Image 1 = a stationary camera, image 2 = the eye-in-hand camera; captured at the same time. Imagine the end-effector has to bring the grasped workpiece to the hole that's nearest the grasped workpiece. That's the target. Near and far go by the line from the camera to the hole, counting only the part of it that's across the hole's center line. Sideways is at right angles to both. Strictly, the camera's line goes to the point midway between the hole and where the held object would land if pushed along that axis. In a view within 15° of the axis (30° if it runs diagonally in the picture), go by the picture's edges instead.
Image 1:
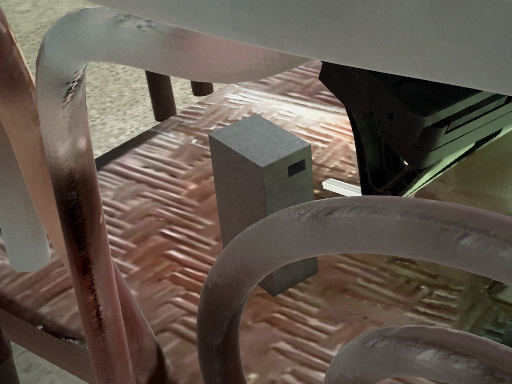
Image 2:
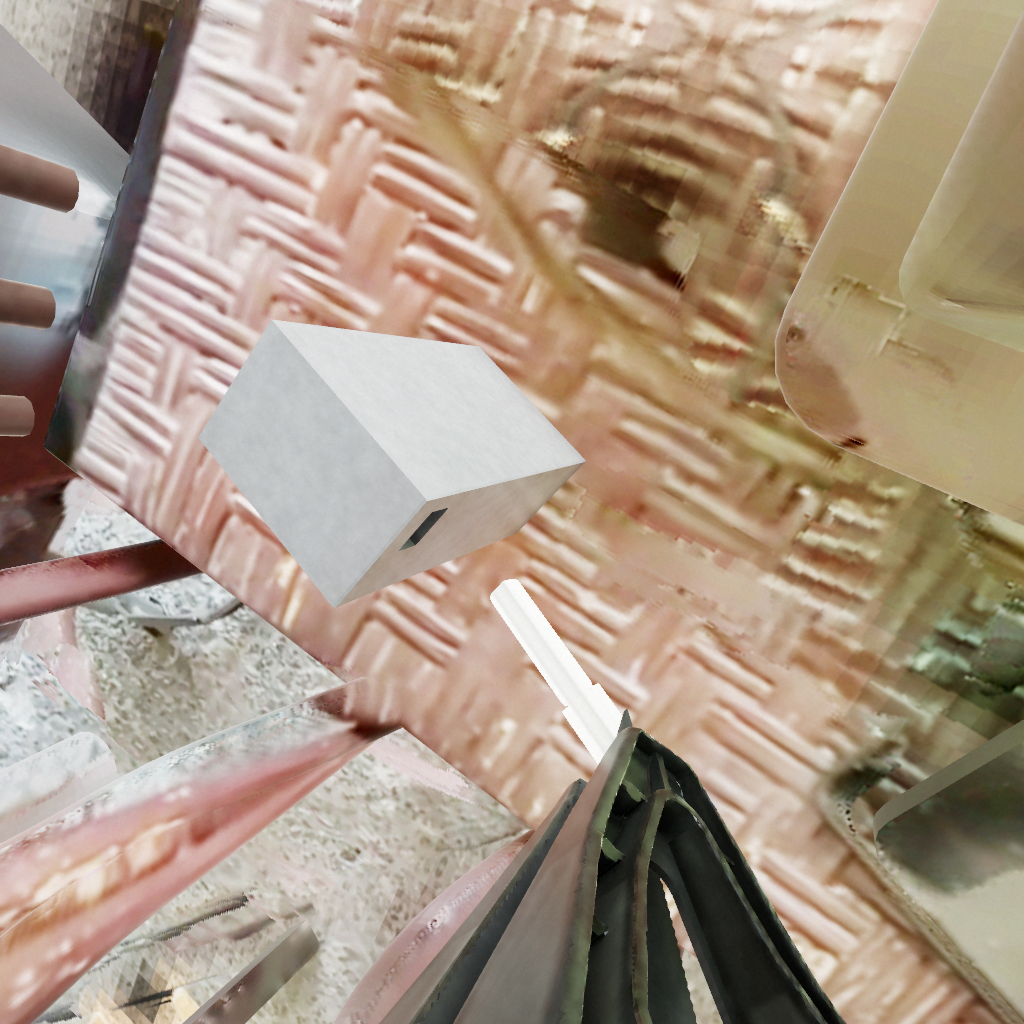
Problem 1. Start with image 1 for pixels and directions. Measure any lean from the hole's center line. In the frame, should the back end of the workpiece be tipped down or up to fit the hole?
down
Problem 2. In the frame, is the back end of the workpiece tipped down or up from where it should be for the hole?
up
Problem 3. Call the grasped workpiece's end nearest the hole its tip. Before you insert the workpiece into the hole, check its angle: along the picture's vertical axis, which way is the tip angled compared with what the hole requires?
Down
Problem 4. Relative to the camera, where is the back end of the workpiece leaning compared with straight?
Toward the camera
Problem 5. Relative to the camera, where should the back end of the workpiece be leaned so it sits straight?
Away from the camera
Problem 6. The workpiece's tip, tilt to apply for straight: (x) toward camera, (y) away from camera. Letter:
x
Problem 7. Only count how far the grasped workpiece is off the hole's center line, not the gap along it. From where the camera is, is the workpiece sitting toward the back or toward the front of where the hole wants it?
back
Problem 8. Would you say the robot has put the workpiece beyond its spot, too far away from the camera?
Yes
